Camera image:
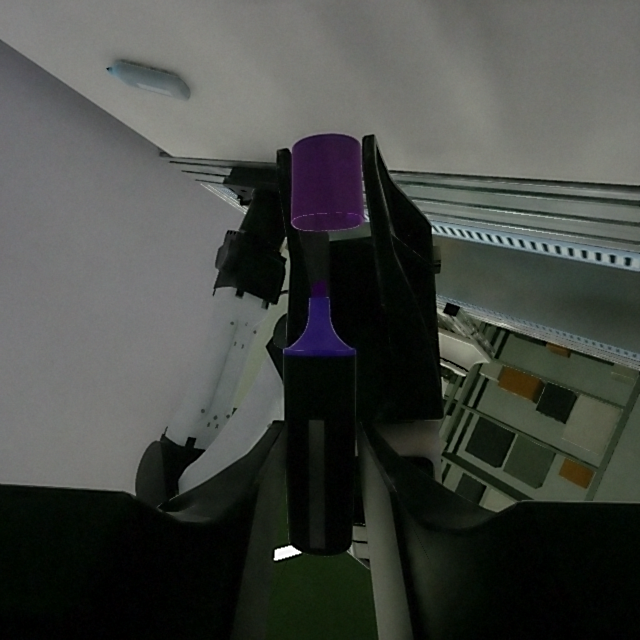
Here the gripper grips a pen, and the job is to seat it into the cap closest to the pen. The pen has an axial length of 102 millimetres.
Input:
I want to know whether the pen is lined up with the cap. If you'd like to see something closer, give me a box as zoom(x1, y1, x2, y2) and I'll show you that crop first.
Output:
zoom(230, 170, 450, 390)
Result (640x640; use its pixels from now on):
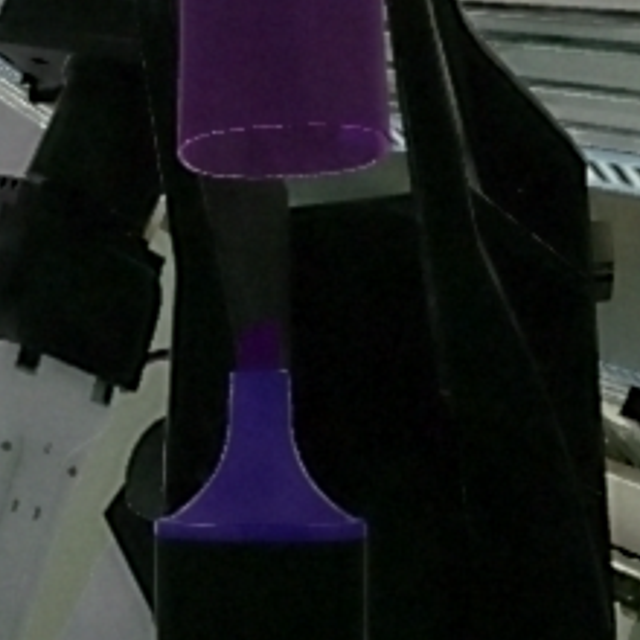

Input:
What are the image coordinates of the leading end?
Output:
(260, 320)

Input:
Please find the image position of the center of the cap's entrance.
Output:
(284, 152)

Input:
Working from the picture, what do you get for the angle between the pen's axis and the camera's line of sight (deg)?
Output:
85

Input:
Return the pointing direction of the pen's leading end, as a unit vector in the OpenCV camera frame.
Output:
[0.00, -1.00, -0.01]

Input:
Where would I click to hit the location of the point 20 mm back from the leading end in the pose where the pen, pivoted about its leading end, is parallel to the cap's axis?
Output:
(263, 473)

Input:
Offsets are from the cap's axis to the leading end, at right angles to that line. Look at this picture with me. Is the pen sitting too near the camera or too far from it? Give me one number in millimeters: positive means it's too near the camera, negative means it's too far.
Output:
-6.8 mm

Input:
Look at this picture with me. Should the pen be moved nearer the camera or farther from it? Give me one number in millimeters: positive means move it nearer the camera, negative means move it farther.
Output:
+6.8 mm

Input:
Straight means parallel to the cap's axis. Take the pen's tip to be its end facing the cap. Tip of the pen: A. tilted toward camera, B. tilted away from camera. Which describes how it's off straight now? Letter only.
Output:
A

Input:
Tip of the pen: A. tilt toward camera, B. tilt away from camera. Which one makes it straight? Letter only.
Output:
B
